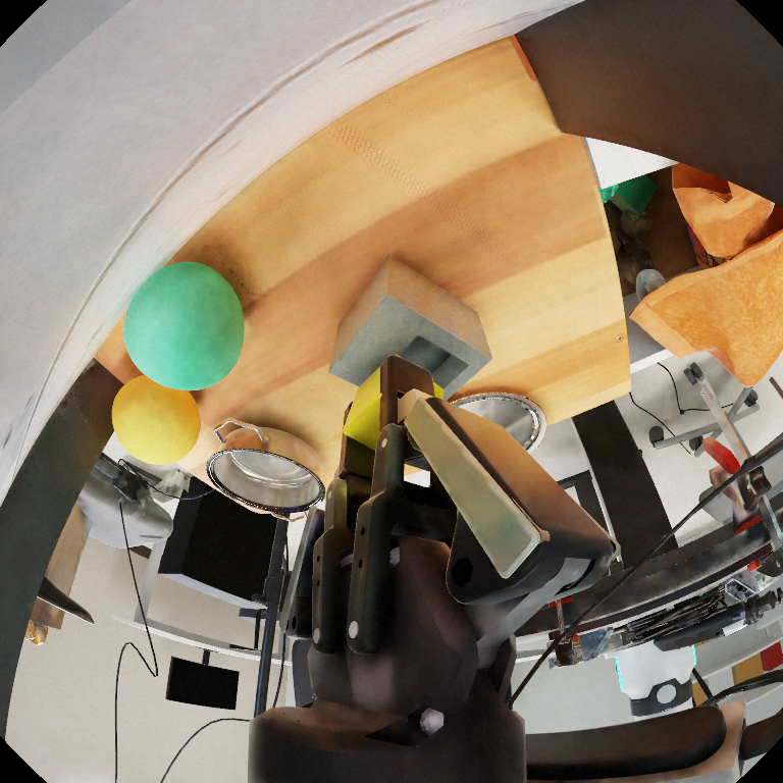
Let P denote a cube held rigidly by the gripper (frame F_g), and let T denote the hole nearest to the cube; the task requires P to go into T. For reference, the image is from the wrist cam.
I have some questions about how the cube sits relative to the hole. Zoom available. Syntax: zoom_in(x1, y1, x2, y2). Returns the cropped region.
zoom_in(280, 230, 550, 500)
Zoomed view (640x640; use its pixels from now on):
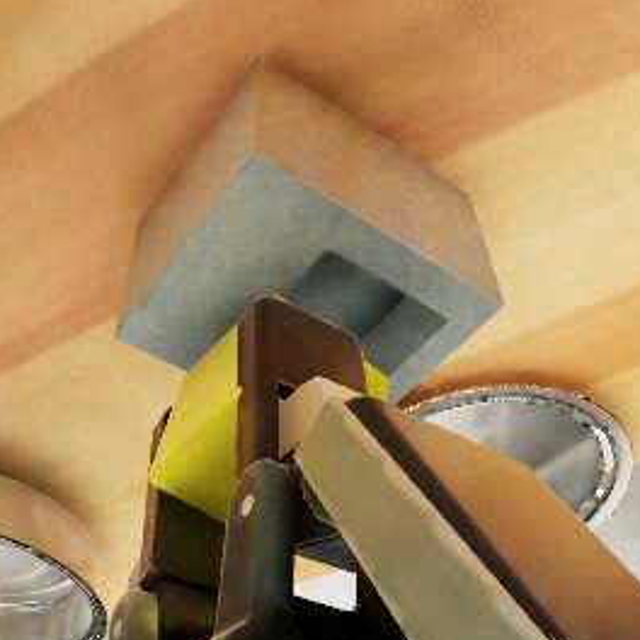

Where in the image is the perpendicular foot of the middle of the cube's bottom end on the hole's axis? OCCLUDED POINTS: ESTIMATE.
(345, 363)

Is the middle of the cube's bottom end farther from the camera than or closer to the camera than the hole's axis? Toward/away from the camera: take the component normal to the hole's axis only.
farther

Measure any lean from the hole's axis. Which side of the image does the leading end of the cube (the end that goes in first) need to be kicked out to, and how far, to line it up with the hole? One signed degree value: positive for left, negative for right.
9°

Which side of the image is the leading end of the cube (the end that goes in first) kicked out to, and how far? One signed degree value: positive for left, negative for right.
-9°

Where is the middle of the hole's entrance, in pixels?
(342, 334)

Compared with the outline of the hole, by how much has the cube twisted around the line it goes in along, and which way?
Clockwise, 3°.

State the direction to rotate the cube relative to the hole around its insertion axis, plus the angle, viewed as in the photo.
counterclockwise, 3°

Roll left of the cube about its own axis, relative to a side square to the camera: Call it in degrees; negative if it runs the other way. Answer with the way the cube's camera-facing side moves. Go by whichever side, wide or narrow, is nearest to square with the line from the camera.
-29

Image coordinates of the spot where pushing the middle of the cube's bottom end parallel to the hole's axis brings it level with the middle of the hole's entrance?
(283, 348)

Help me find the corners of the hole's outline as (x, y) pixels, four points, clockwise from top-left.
(327, 247), (449, 319), (355, 407), (236, 349)

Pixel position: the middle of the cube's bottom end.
(284, 376)

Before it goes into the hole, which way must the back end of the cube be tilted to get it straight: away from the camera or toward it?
The back end must be tilted 6° away from the camera.

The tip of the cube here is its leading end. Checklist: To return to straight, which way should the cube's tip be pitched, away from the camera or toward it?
The tip should be pitched 6° toward the camera.

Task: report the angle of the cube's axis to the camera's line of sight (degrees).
40

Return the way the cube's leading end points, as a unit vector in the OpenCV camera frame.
[0.16, -0.63, 0.76]
